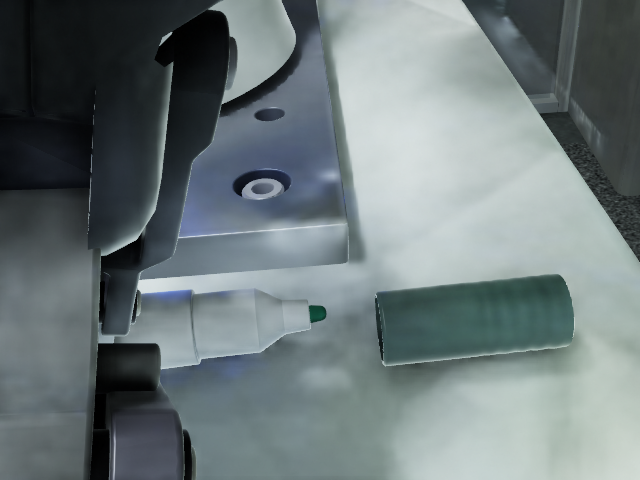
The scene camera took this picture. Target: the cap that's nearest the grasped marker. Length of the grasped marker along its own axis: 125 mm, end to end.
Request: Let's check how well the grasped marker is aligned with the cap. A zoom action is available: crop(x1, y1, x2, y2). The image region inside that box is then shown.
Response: crop(200, 130, 460, 390)
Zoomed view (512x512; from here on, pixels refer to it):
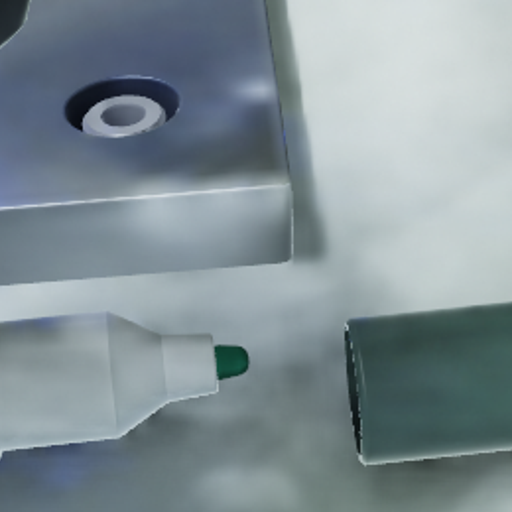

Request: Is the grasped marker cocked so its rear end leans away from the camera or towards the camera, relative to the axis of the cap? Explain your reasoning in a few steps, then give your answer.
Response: Leading end at (248, 359)
20 mm back along its center line: (79, 377)
If it were straight, that would be at (80, 376)
The difference has a component of 1.0 px towards the camera
At about 0.96 px/mm, that's 1.0 / 0.96 = 1.0 mm
Its rear end leans asin(1.0 / 20) = 3° that way, so its leading end points away from the camera
Final answer: Towards
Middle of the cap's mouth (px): (353, 391)
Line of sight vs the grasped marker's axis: 87°
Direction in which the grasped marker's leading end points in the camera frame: [0.99, -0.10, 0.06]
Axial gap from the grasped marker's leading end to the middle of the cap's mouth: 11.7 mm
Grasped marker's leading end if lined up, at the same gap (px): (253, 401)
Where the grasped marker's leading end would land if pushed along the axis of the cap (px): (347, 349)
